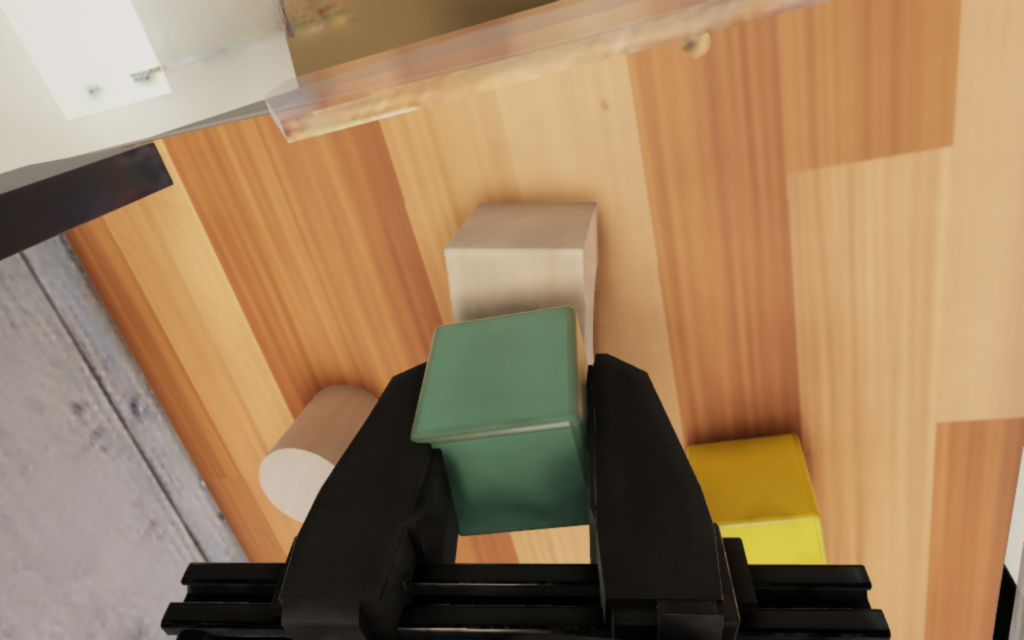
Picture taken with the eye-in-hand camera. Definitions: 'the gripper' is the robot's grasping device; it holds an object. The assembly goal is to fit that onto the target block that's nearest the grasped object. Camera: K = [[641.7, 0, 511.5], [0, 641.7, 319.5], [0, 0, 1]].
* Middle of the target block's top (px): (522, 376)
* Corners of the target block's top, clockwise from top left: (441, 248), (583, 248), (590, 486), (474, 476)
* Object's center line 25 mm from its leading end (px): (512, 462)
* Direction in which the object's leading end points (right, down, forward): [0.06, -0.62, 0.78]
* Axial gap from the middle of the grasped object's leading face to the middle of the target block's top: 8 mm
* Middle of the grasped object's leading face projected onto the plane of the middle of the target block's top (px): (526, 344)
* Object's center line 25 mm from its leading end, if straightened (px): (489, 443)
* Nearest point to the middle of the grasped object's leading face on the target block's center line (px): (514, 398)
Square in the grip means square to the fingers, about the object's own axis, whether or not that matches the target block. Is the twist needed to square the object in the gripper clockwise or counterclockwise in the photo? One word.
clockwise
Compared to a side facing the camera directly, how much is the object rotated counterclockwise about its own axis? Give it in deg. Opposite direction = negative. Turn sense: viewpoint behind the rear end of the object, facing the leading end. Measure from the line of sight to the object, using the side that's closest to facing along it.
16
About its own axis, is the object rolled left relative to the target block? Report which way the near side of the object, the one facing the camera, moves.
Yes
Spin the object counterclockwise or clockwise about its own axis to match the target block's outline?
Clockwise
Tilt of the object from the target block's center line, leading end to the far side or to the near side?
Near side
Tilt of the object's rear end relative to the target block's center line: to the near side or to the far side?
Far side
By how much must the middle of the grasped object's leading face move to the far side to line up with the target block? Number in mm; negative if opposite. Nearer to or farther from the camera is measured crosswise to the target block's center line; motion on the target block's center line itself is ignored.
8
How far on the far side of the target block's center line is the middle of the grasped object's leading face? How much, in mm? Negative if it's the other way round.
-8
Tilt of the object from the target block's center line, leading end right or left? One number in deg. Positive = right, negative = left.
-11
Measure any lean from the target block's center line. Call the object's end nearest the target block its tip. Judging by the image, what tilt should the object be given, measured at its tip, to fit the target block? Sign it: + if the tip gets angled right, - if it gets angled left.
11°
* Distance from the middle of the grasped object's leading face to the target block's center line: 8 mm
